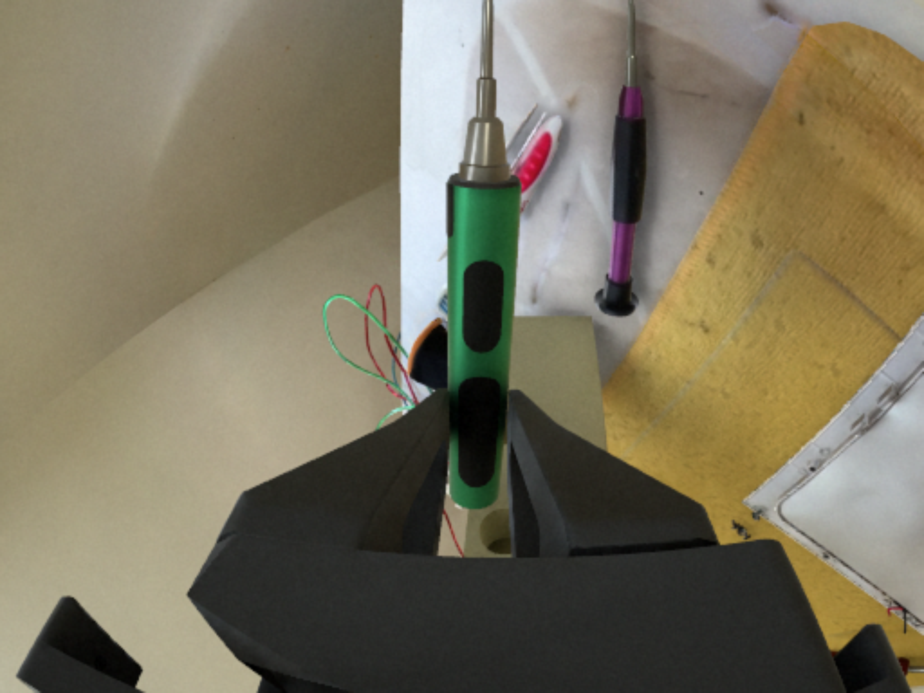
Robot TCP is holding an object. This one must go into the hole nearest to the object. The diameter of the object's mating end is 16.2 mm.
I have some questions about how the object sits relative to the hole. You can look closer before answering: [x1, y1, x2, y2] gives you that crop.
[340, 340, 630, 630]
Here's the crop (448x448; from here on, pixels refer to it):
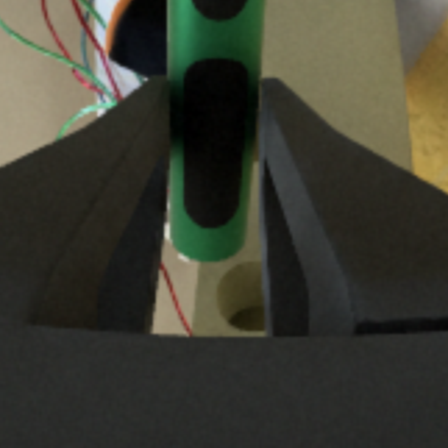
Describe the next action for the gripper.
Swing the object's back end 7° left and 14° towards the camera, pivoting on its leading end. Shift the object 8.5 mm right and 2.9 mm towards the camera. Then slide it straight in.
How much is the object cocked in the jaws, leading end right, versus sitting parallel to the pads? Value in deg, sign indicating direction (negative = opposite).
-1
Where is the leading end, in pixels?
[208, 235]
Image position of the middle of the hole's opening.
[254, 295]
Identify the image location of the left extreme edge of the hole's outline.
[215, 300]
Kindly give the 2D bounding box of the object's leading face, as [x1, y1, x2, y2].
[169, 207, 247, 264]
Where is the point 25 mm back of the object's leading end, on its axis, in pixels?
[211, 146]
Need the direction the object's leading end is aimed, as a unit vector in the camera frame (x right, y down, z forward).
[-0.01, 0.86, 0.52]
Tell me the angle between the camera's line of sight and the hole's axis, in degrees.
22
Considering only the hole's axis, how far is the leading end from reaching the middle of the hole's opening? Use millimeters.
29.7 mm
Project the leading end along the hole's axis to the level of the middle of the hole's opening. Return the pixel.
[218, 289]
